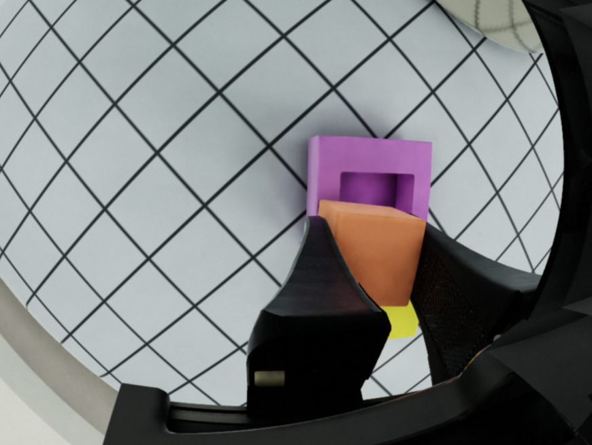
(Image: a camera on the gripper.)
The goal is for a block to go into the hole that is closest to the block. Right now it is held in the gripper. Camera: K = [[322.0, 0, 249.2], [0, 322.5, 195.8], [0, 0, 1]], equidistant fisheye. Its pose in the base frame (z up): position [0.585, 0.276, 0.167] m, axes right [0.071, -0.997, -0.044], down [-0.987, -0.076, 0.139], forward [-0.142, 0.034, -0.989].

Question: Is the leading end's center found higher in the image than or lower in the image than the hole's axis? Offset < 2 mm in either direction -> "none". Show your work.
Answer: Leading end at [351, 240], hole at [376, 212]
Gap along the axis ≈ 1.0 mm
Pushed straight in, it lands at [351, 239]
Its miss has a component of 27.5 px down in the image
Scale that way ≈ 2.19 px/mm
Offset = 27.5 / 2.19 = 12.6 mm
=> Lower
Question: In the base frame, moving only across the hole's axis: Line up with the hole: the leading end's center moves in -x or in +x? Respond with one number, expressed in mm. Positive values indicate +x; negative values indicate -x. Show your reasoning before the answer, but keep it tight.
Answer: Move right ≈ 11.5 mm, along [0.07, -1.00, 0.00]
Move down in the image ≈ -12.6 mm, along [-1.00, -0.07, 0.00]
x: 11.5 × 0.07 + -12.6 × -1.0 = 13.4 mm
=> 13.4
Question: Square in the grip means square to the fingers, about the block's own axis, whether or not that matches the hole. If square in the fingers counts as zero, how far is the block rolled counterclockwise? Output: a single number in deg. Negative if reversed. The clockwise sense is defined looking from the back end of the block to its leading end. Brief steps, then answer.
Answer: Across its leading end, its midline runs from [345, 275] to [357, 203]
Square in the fingers, that would run from [349, 275] to [353, 202]
So it's rolled about 6° clockwise
=> -6
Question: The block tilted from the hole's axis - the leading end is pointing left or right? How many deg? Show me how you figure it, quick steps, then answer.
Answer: Leading end at [351, 240]
30 mm back along its center line: [374, 260]
If it were straight, that would be at [372, 262]
The difference has a component of 1.1 px right
At about 2.58 px/mm, that's 1.1 / 2.58 = 0.4 mm
Its back end leans asin(0.4 / 30) = 1° that way, so its leading end points left
=> Left, 1 degree
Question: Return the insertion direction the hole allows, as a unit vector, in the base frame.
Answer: [0.00, 0.00, -1.00]
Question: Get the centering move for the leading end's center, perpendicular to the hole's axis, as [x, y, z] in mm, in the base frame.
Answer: [13.3, -10.6, 0.0]
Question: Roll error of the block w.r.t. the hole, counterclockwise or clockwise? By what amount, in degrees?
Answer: Clockwise, 5 degrees
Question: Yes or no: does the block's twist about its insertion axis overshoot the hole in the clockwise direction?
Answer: Yes
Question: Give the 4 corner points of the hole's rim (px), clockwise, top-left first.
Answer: [340, 171], [414, 174], [408, 248], [336, 250]
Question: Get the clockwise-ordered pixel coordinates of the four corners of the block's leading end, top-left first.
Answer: [319, 199], [392, 206], [379, 277], [308, 273]
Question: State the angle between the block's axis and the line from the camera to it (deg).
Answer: 22 degrees
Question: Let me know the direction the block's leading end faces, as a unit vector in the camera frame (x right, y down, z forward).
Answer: [0.03, -0.11, 0.99]
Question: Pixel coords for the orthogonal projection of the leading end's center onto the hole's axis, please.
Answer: [377, 212]
